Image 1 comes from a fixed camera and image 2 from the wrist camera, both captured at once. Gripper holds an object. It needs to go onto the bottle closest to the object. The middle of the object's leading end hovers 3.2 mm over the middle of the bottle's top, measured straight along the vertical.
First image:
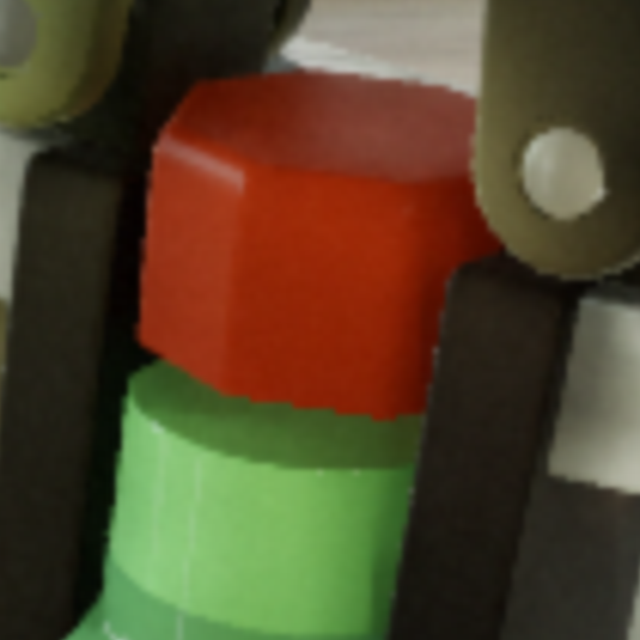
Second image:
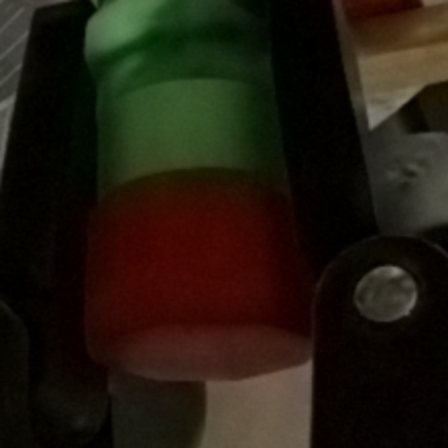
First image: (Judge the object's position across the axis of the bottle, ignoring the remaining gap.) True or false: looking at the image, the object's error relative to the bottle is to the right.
True
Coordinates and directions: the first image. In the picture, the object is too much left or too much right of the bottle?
Too much right
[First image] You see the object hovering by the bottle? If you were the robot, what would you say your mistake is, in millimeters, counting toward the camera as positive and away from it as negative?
-1 mm
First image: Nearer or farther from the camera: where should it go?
nearer
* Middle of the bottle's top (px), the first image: (306, 396)
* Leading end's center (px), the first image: (335, 342)
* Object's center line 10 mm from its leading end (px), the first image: (352, 180)
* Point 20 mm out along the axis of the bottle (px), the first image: (340, 72)
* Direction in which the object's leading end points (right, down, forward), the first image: [-0.07, 0.85, 0.51]
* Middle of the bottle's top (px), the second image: (200, 214)
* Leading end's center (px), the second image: (203, 234)
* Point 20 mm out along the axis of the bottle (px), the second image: (208, 392)
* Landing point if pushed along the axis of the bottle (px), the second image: (202, 207)
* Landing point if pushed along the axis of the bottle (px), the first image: (330, 391)
